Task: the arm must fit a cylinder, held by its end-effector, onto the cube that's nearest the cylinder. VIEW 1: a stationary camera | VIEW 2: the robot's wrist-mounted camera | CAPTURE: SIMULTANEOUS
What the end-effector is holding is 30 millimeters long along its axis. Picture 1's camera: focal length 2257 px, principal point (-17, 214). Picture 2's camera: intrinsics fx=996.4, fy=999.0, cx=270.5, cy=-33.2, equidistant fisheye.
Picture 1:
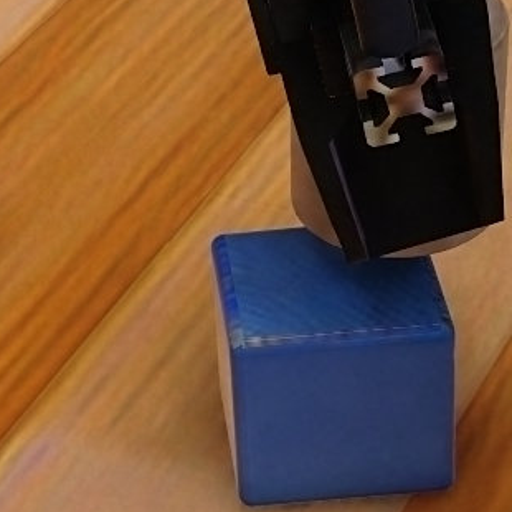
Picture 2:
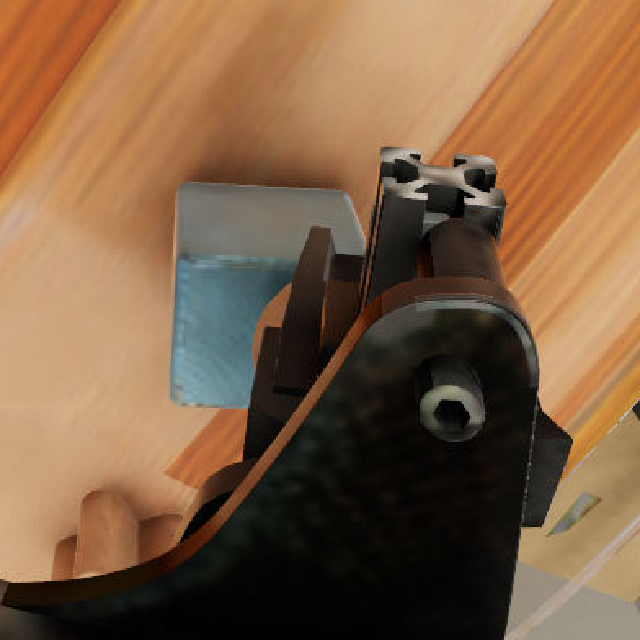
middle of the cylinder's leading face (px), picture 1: (394, 199)
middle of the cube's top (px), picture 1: (328, 276)
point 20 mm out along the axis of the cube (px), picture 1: (324, 156)
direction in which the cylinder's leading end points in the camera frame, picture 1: [0.09, 0.82, 0.56]
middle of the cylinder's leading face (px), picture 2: (349, 341)
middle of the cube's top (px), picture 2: (271, 342)
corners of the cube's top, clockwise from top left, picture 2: (177, 258), (378, 264), (356, 414), (169, 411)
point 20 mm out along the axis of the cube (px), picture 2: (283, 420)
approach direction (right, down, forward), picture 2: [-0.08, -0.22, 0.97]
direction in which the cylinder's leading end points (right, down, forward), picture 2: [-0.10, -0.24, 0.96]
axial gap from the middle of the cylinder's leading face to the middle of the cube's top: 8 mm
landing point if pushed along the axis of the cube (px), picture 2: (341, 312)
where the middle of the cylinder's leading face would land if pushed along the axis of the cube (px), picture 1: (395, 246)
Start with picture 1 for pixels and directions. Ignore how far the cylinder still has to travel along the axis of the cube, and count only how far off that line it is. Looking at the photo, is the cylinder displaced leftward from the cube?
No
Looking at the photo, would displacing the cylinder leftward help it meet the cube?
Yes
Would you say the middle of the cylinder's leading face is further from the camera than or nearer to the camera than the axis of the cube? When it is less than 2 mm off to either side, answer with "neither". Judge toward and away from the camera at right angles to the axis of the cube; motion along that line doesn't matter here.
further
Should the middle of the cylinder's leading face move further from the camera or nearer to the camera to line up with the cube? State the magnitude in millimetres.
nearer, 7 mm
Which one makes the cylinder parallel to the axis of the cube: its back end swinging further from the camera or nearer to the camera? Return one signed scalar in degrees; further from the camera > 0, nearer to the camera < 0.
1
